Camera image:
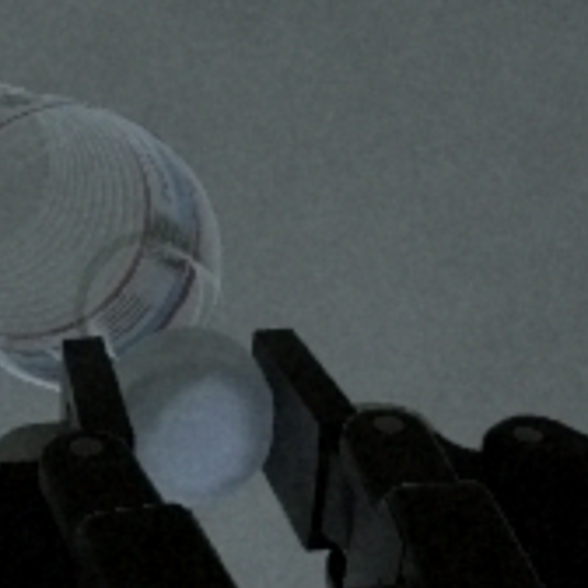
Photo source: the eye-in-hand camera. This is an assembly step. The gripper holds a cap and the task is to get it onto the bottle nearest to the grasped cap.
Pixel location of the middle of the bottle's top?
[168, 320]

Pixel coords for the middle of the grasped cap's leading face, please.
[181, 403]

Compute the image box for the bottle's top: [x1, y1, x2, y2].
[108, 258, 226, 380]

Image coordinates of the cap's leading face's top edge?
[187, 324]

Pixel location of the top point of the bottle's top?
[171, 257]

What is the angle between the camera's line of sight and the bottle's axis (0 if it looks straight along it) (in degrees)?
29 degrees

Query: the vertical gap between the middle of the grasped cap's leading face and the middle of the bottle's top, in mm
12 mm

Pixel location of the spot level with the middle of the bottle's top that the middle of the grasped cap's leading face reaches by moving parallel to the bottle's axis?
[155, 379]

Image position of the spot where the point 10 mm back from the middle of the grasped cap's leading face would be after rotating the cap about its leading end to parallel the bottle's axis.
[206, 426]

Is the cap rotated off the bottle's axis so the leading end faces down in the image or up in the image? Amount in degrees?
Up, 4 degrees

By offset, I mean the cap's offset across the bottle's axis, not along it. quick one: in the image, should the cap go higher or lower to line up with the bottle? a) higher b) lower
a

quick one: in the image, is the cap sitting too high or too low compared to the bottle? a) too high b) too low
b

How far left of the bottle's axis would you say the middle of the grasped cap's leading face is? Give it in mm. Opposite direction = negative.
2

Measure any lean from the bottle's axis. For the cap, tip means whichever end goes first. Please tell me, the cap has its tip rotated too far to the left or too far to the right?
Too far to the right.
